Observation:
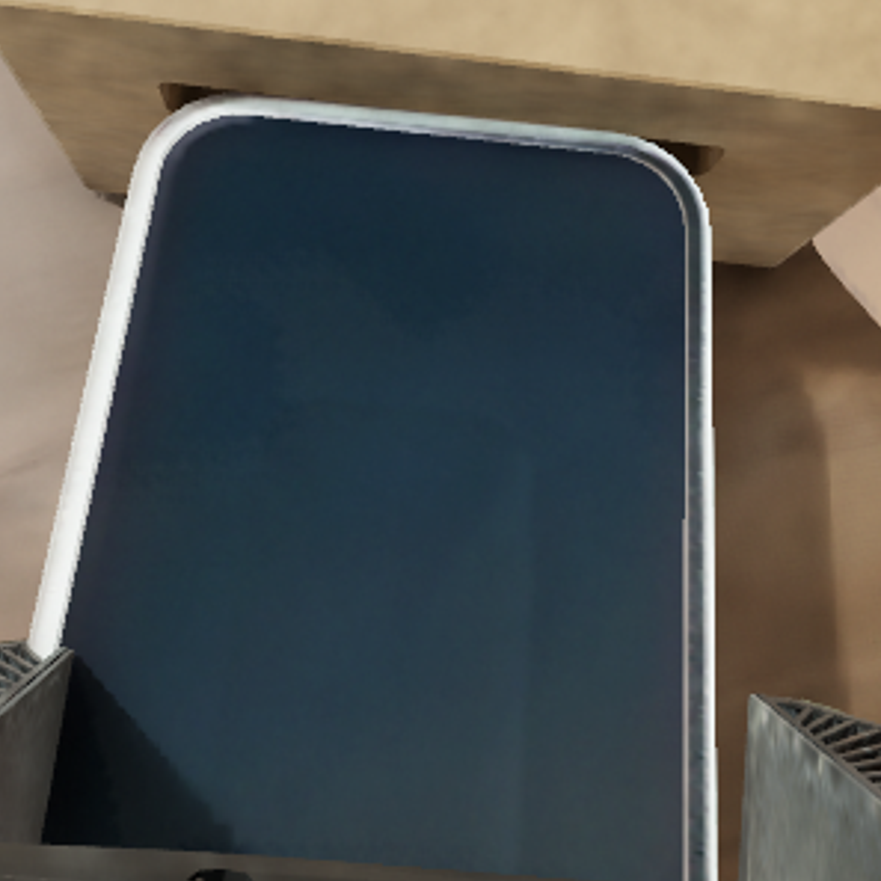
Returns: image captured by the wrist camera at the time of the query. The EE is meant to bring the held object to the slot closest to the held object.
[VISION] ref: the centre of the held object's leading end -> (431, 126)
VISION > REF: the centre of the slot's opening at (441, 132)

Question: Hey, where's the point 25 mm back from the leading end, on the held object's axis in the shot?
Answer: (414, 284)
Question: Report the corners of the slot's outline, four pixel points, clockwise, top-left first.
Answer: (156, 80), (729, 147), (703, 179), (169, 117)
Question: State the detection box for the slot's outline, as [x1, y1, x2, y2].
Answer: [156, 80, 729, 179]
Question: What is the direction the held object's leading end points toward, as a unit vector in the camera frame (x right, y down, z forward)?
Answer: [0.09, -0.88, 0.46]
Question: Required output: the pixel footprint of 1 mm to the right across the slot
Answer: 6.6
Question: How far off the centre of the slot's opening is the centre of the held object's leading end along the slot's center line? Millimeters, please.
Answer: 1.5 mm
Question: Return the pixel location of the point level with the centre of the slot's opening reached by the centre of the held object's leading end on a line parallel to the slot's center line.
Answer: (432, 116)
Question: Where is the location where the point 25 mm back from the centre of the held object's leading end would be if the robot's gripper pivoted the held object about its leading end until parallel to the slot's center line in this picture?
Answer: (413, 293)
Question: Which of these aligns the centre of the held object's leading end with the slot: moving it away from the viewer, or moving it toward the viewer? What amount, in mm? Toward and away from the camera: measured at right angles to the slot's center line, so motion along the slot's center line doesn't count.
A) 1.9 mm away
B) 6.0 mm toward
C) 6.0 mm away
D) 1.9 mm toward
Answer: C
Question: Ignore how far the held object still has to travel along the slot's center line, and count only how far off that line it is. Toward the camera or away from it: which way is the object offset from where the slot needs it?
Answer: Toward
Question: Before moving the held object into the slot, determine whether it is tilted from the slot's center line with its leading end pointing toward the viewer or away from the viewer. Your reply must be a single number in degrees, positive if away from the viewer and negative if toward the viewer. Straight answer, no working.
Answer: 9.3
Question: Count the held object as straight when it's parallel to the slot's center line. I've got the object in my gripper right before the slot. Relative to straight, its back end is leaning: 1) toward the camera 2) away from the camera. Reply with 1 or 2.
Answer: 1
